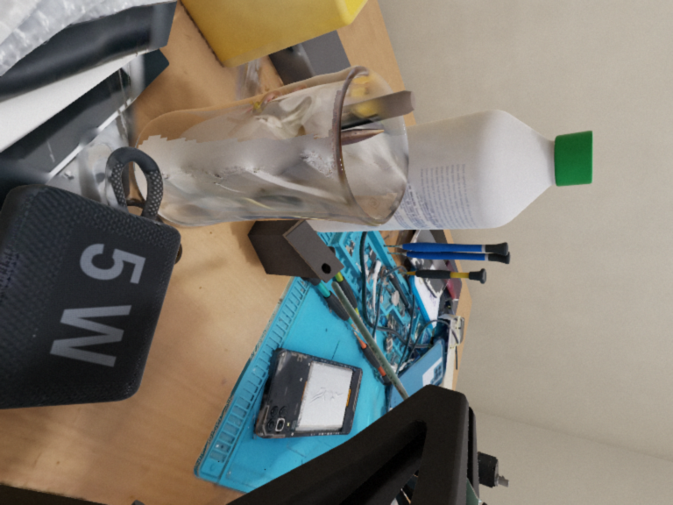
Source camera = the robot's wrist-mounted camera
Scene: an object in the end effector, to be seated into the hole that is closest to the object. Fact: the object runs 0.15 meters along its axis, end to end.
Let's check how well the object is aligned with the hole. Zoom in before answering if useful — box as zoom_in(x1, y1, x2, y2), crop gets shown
zoom_in(270, 240, 370, 340)
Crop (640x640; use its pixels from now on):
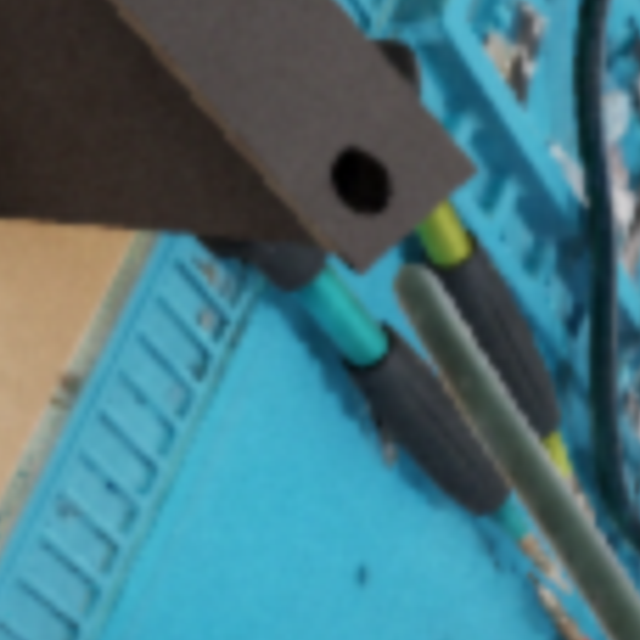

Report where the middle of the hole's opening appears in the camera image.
[361, 182]

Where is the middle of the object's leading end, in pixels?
[411, 281]

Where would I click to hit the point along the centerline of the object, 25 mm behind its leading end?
[482, 396]

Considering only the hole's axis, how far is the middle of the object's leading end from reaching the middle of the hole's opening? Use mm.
Unclear when looking along the axis: probably 8 to 34 mm. A side view would help.

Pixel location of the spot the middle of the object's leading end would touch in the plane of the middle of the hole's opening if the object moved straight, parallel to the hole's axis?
[351, 238]

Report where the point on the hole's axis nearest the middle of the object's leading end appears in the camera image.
[422, 218]

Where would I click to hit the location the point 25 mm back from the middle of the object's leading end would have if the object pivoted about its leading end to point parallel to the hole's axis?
[476, 328]

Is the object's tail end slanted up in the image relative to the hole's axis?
No

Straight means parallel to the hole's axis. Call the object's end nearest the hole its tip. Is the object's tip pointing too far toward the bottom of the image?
No

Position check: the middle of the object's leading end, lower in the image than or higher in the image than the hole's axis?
Lower

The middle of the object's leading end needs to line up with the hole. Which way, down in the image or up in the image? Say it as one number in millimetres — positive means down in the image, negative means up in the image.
-6
